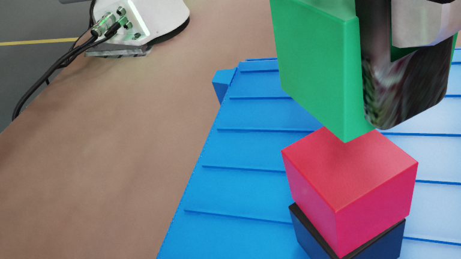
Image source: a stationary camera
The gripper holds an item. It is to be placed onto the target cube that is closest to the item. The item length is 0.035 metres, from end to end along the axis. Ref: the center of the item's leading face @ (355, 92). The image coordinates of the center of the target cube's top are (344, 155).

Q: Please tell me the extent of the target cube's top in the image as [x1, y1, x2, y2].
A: [279, 109, 420, 213]
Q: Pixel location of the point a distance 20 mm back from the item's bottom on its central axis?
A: (357, 34)
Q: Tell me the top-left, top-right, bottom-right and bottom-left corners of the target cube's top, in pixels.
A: (279, 149), (351, 109), (420, 162), (335, 213)
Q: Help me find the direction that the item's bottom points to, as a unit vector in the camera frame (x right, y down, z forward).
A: [0.20, 0.76, 0.62]
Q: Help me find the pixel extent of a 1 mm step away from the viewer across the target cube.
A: 2.1
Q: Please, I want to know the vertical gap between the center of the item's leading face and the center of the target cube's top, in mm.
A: 28.1 mm
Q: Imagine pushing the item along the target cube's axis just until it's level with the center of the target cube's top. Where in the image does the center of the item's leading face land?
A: (356, 149)
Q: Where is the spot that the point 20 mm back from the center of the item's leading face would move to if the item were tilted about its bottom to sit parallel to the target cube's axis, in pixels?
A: (355, 38)
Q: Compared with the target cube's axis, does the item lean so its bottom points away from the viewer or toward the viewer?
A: Toward
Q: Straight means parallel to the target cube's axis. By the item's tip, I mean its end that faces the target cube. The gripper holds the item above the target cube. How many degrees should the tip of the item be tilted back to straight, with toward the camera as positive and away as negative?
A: -6°
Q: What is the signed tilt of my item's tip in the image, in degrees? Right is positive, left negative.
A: -2°
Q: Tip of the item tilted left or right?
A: Left
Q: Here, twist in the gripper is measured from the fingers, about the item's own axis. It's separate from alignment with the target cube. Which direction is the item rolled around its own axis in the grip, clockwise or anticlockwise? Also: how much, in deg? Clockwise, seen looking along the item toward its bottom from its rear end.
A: Clockwise, 1 deg
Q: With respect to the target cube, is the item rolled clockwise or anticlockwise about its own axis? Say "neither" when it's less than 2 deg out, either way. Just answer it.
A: neither
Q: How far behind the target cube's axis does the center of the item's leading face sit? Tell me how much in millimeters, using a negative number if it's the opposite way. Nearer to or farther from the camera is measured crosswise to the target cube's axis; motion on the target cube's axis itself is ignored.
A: 3.1
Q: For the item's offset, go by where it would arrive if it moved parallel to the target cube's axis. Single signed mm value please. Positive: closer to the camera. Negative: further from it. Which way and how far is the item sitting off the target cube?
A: -3.1
